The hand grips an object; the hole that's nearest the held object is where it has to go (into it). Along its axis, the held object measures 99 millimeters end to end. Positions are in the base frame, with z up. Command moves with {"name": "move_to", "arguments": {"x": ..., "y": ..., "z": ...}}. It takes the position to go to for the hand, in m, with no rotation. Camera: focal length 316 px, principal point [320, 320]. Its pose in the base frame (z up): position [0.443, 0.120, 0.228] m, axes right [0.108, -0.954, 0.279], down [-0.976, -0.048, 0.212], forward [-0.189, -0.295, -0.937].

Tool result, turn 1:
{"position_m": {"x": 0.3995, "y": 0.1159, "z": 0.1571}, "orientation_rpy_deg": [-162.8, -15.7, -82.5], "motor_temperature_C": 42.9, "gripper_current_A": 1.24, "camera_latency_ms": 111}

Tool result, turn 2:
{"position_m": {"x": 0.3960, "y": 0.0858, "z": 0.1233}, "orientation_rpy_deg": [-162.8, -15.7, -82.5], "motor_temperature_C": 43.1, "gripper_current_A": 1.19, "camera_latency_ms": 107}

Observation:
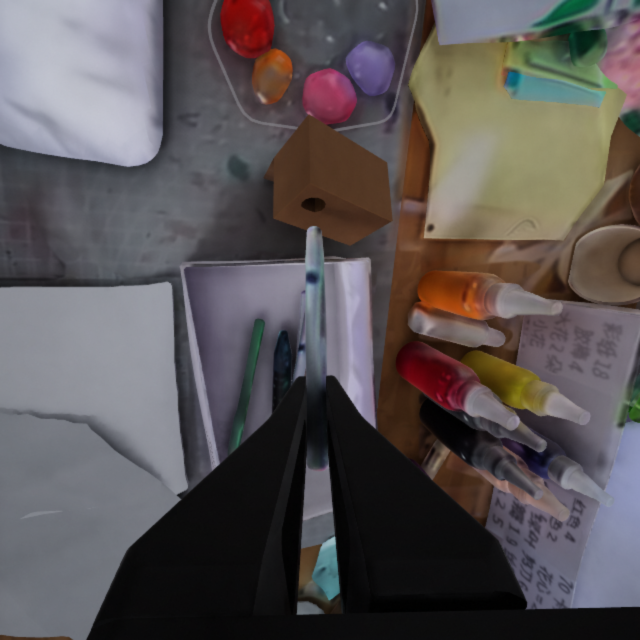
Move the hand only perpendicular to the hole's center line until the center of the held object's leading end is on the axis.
{"name": "move_to", "arguments": {"x": 0.3959, "y": 0.0858, "z": 0.1231}}
